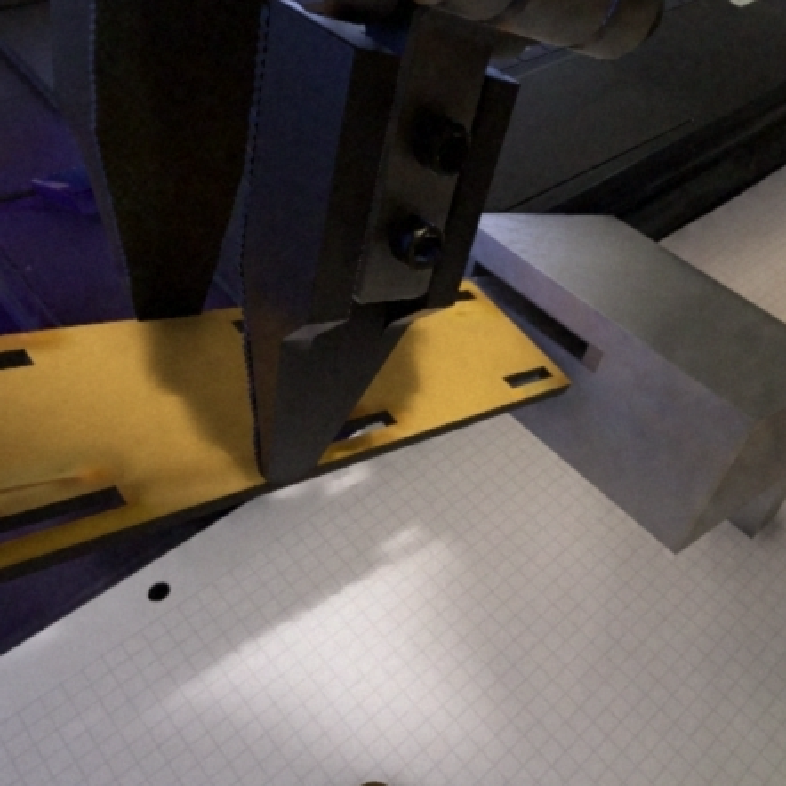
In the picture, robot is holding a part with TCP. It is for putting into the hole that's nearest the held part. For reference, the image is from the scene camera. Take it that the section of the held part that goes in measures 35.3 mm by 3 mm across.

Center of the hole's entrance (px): (526, 309)
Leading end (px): (517, 334)
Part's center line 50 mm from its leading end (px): (319, 378)
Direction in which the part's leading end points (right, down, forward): [0.61, -0.26, 0.75]
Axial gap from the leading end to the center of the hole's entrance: 3.1 mm
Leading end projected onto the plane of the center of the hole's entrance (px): (526, 333)
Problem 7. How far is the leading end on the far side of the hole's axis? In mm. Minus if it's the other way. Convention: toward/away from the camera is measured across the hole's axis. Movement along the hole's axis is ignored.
1.1
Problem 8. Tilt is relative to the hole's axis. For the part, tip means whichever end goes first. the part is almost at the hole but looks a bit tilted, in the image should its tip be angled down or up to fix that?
its tip should be angled down.
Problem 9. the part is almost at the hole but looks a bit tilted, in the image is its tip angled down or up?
its tip is angled up.
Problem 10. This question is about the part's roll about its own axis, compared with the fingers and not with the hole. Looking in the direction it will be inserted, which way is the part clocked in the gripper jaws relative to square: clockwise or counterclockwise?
Clockwise
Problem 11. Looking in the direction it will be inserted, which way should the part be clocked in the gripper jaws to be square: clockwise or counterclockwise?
Counterclockwise
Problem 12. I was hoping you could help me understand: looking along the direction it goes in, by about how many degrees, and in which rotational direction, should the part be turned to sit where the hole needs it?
8.9° counterclockwise
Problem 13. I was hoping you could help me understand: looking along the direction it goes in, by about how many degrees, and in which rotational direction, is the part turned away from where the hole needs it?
8.9° clockwise
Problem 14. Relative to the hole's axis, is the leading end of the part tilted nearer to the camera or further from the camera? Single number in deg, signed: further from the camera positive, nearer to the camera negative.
0.3
